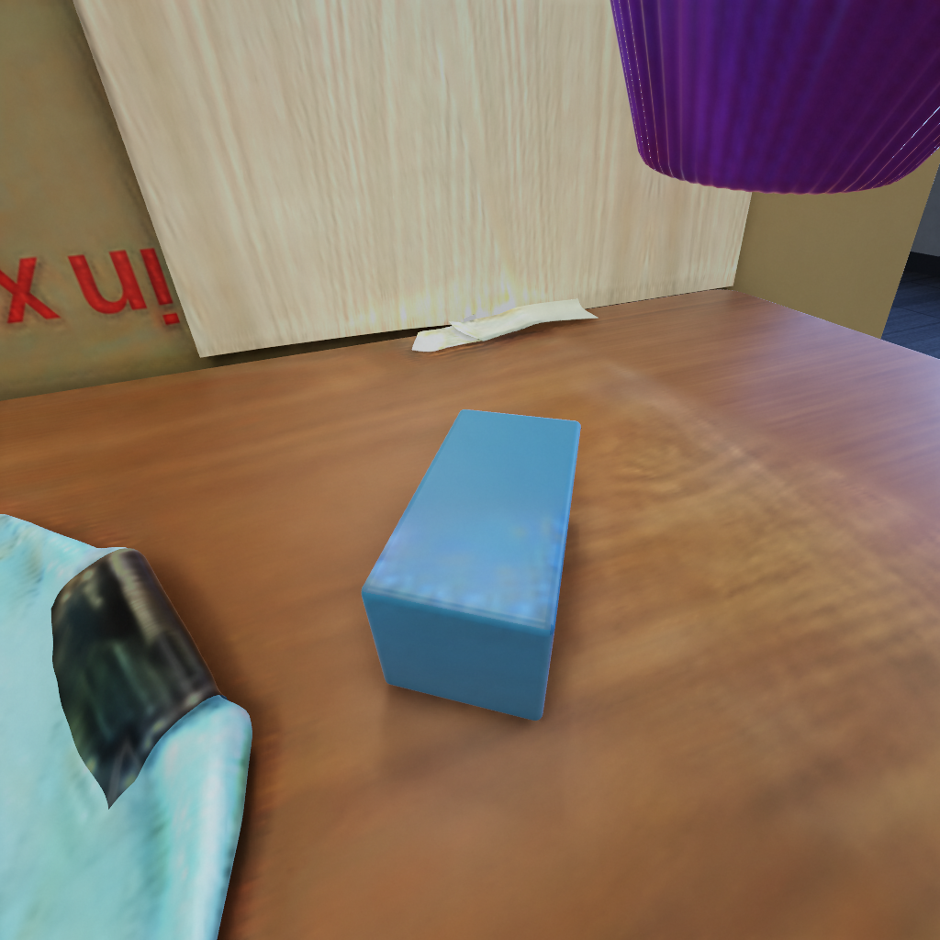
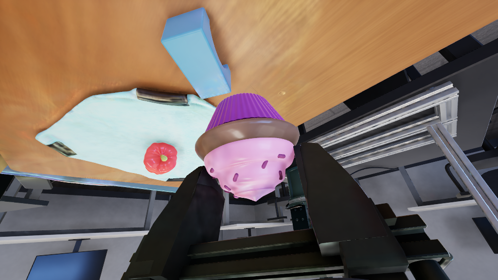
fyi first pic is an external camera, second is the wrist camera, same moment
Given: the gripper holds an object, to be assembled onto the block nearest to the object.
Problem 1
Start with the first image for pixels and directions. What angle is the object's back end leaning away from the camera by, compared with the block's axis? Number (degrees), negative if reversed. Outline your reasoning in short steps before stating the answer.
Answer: If it were straight, the object would be seen about 86° from end-on
It's seen about 80° from end-on
Its back end leans 86 - 80 = 6° toward the camera, so its leading end points away from the camera
So: -6
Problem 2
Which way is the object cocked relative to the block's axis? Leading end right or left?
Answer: Left
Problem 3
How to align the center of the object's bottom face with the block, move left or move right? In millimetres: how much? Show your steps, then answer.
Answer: Leading end at (760, 167), block at (493, 486)
Gap along the axis ≈ 51.7 mm
Pushed straight on, it lands at (666, 485)
Its miss has a component of 171.2 px right
Scale that way ≈ 5.24 px/mm
Offset = 171.2 / 5.24 = 32.7 mm
So: Left, 32.7 mm
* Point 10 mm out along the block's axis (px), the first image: (493, 444)
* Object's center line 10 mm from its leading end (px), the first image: (798, 61)
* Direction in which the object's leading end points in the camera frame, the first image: [0.02, 0.72, 0.70]
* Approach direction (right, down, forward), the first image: [0.03, 0.80, 0.60]
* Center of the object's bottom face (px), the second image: (242, 107)
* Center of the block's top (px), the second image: (201, 71)
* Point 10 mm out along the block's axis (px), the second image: (200, 80)
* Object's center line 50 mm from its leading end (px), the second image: (255, 196)
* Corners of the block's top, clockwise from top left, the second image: (159, 41), (201, 28), (231, 93), (201, 100)
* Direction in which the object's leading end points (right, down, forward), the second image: [-0.14, -0.91, 0.38]
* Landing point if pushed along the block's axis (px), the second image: (238, 52)
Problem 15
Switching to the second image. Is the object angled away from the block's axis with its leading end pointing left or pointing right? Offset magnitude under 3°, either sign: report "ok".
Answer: Left
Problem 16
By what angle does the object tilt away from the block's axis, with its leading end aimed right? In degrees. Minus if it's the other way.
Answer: -5
